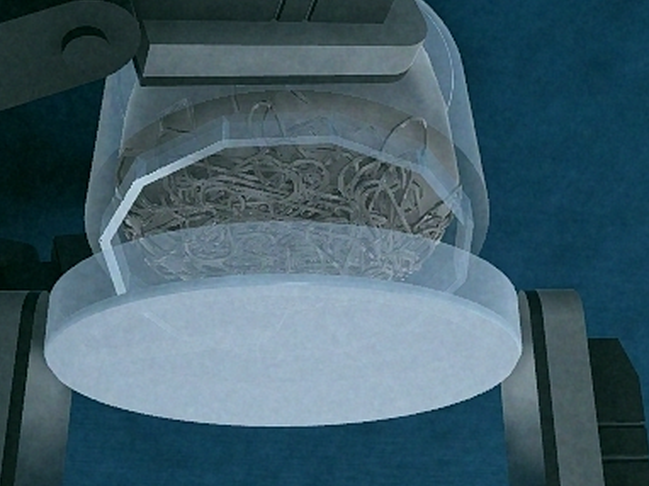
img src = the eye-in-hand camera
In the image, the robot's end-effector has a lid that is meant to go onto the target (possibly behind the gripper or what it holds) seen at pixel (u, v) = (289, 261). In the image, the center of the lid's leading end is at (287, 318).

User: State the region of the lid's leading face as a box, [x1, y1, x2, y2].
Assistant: [50, 221, 517, 383]
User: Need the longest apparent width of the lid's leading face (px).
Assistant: 467 px
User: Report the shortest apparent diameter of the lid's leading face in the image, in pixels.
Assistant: 161 px
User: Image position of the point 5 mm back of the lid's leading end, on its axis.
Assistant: (287, 355)
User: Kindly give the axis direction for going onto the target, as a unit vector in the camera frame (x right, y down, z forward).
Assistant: [-0.06, -0.79, 0.62]
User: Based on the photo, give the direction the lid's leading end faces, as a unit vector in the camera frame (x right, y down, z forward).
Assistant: [-0.03, -0.91, 0.42]
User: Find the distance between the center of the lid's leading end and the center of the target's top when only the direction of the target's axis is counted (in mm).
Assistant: 13.9 mm
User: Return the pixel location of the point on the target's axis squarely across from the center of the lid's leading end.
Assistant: (291, 343)
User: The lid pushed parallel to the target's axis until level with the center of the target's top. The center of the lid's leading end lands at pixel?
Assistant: (286, 234)
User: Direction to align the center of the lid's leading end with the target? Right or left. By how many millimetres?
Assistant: right, 0.5 mm
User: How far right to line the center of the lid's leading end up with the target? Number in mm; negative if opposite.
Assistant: 0.5
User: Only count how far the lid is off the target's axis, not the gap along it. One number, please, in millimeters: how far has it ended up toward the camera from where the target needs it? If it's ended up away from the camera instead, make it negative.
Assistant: +6.2 mm
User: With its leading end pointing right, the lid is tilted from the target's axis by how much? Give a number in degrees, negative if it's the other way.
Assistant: 1
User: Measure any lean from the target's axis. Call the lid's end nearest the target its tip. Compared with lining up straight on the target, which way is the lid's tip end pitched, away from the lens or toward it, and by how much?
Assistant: Toward the lens, 13°
